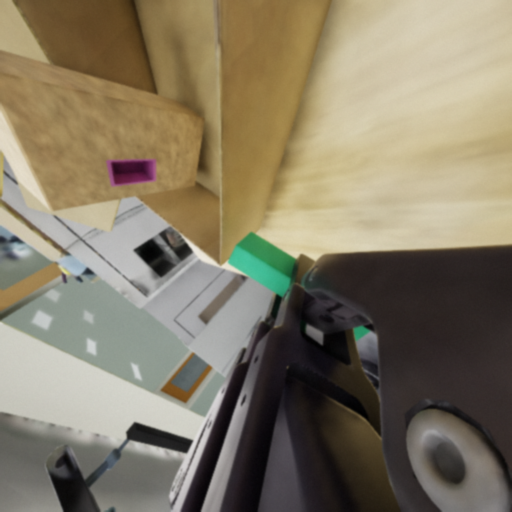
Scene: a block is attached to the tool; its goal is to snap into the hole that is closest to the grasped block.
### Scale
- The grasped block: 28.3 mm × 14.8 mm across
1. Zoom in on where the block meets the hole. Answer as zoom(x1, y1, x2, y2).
zoom(70, 40, 350, 320)
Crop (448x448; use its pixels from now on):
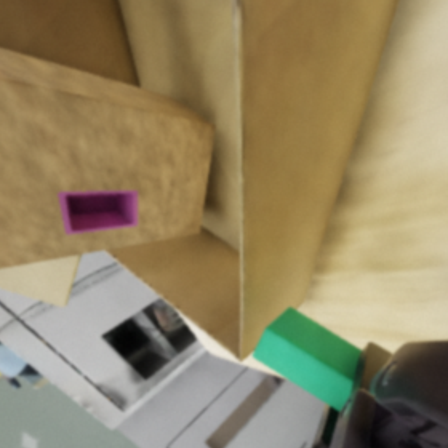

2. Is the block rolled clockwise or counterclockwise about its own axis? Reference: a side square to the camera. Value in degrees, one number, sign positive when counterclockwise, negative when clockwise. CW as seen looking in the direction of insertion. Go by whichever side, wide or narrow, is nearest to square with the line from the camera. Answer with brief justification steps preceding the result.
Across its leading end, its midline runs from [264, 342] to [279, 314]
Square to the camera, that would run from [262, 344] to [281, 314]
So it's rolled about 29° counterclockwise
So: 29

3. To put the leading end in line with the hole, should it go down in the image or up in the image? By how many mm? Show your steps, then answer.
Leading end at [271, 329], hole at [103, 211]
Gap along the axis ≈ 99.4 mm
Pushed straight in, it lands at [109, 204]
Its miss has a component of 8.8 px up in the image
Scale that way ≈ 2.12 px/mm
Offset = 8.8 / 2.12 = 4.2 mm
So: 4.2 mm down

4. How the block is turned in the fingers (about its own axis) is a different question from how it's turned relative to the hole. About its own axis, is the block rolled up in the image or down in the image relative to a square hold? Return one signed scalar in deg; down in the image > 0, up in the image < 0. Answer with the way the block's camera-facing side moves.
-3

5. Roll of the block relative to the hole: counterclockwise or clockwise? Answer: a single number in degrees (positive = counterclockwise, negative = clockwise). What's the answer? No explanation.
-11

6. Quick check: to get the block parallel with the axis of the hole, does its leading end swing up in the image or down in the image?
Up

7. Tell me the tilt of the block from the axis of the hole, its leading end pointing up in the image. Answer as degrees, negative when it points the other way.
-6

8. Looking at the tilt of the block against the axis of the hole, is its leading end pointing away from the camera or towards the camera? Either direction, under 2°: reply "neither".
Towards

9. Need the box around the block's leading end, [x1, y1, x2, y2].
[250, 305, 289, 357]

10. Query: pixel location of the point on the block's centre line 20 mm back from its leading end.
[312, 354]

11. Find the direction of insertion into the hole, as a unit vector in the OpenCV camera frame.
[-0.78, -0.60, 0.16]

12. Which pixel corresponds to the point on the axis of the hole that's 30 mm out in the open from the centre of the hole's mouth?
[148, 245]

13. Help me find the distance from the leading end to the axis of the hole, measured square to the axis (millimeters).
4.2
